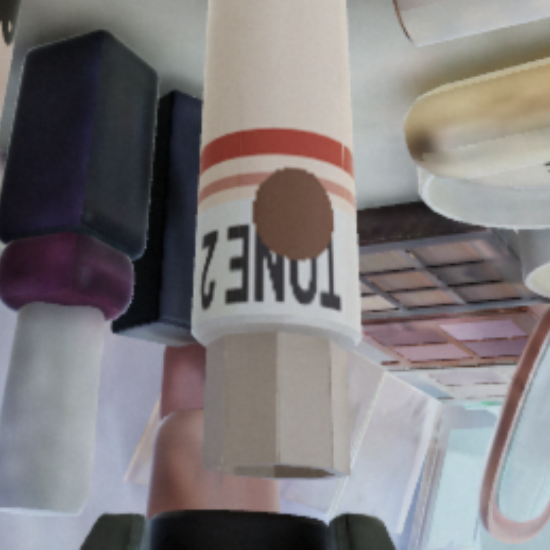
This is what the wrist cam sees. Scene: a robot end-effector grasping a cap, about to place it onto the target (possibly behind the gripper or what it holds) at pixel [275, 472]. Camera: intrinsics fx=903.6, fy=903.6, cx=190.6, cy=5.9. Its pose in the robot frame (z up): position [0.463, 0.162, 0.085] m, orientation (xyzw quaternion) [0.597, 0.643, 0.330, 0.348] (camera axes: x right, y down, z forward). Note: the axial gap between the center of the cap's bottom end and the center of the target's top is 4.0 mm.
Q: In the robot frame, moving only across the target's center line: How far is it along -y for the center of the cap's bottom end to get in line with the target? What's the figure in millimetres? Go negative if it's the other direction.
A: -3.0

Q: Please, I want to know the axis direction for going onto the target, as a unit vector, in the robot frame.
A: [0.00, 0.00, -1.00]

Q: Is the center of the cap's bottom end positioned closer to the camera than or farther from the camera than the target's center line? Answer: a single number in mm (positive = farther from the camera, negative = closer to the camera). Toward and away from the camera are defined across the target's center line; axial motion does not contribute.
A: 7.2

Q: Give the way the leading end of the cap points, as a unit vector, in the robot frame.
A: [0.03, -0.01, -1.00]

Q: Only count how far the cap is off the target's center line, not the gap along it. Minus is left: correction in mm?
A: 3.8 mm

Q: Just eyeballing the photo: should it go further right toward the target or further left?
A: It should go further right.

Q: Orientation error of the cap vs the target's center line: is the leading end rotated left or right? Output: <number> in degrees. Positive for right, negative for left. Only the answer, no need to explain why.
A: -1

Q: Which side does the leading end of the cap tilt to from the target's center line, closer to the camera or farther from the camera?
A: farther

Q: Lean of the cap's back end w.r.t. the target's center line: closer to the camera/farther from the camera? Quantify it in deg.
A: 2° closer

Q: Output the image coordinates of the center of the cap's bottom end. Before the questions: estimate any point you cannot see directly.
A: (239,519)

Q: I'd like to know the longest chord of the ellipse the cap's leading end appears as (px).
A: 183

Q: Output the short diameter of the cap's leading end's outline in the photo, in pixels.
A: 19

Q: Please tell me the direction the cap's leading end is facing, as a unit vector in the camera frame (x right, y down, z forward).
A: [0.04, -0.82, 0.57]

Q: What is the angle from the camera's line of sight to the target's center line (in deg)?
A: 84

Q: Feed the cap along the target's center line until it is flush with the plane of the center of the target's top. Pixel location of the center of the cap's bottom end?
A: (240,477)
